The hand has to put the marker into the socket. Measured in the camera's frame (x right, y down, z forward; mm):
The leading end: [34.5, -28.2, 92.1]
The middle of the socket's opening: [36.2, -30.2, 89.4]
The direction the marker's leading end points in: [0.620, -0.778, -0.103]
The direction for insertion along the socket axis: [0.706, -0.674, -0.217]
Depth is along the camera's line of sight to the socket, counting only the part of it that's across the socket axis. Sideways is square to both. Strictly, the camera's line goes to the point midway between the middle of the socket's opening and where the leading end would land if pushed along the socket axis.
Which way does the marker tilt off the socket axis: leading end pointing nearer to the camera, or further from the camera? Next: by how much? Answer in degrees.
Further, 6°
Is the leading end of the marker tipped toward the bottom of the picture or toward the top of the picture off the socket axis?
Up
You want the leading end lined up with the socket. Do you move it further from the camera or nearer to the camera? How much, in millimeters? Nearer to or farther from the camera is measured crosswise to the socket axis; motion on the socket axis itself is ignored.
Nearer, 2 mm
